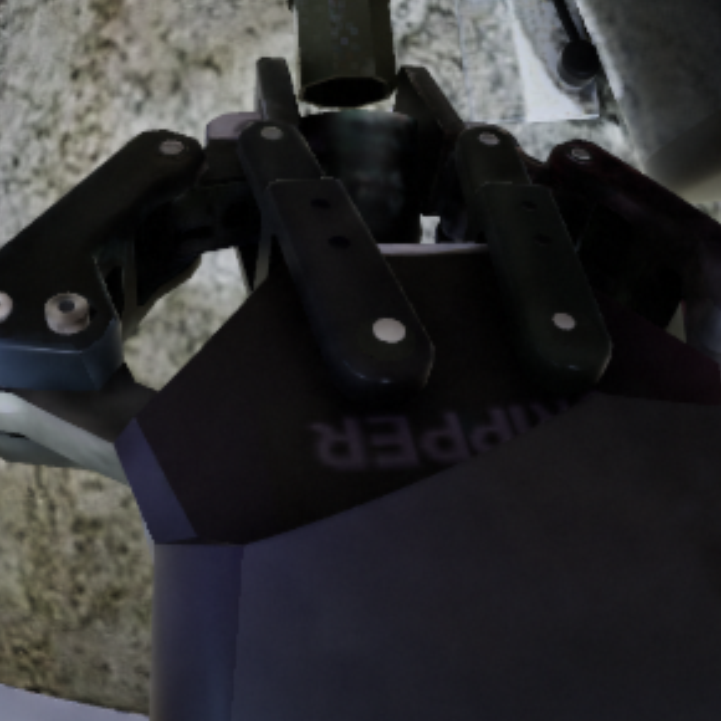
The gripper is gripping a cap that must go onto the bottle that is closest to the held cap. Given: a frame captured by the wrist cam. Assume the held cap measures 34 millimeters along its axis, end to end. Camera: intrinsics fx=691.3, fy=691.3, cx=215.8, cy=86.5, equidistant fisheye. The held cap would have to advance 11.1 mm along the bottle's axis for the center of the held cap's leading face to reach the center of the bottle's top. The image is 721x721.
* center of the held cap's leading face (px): (351, 127)
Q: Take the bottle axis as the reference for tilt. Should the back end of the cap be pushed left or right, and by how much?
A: Right, 2°
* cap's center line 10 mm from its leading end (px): (352, 170)
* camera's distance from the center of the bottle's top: 17.1 cm
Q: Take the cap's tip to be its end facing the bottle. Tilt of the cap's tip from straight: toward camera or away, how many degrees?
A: Toward, 3°
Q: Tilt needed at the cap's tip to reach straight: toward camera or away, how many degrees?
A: Away, 3°
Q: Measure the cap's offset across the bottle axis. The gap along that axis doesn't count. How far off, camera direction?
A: 7.6 mm too close to the camera.
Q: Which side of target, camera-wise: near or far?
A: Near.
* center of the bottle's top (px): (346, 93)
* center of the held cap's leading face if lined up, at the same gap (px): (349, 136)
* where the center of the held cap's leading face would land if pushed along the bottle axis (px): (348, 82)
